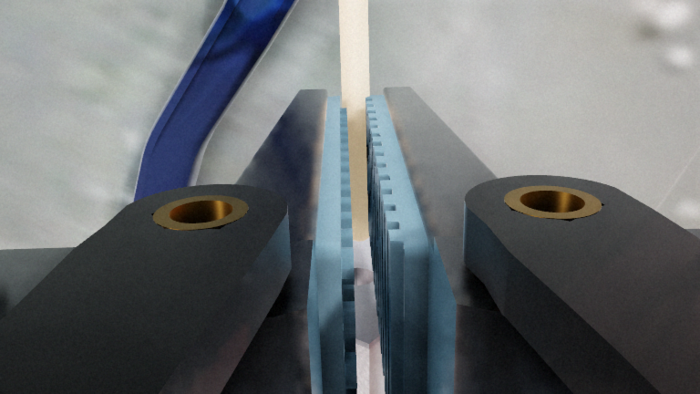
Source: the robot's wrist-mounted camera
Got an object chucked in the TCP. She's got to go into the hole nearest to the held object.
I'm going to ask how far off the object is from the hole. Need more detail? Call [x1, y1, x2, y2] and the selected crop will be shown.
[160, 80, 460, 380]
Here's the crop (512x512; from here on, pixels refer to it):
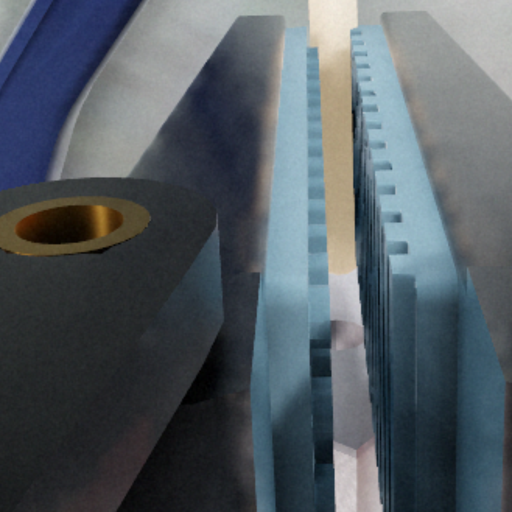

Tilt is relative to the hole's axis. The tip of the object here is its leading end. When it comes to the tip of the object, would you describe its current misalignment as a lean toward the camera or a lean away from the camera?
Toward

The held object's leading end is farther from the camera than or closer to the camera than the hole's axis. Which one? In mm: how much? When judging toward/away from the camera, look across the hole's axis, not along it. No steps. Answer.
3 mm closer

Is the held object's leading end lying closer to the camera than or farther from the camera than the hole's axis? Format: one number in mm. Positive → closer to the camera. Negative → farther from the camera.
3

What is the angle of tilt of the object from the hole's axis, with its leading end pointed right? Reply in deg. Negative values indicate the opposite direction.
1

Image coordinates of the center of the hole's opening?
(336, 334)

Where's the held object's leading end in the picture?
(339, 270)

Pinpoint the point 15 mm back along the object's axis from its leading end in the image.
(336, 125)

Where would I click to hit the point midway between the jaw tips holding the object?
(336, 140)

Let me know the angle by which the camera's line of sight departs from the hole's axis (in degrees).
62

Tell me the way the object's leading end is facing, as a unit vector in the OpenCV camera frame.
[0.03, 0.95, 0.30]

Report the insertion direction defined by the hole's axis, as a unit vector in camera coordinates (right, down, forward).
[0.01, 0.93, 0.36]

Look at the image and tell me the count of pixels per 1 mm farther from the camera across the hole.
4.4

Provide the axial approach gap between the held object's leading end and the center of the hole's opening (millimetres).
9

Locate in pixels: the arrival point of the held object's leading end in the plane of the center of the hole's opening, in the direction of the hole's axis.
(340, 347)

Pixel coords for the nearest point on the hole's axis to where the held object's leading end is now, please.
(335, 259)
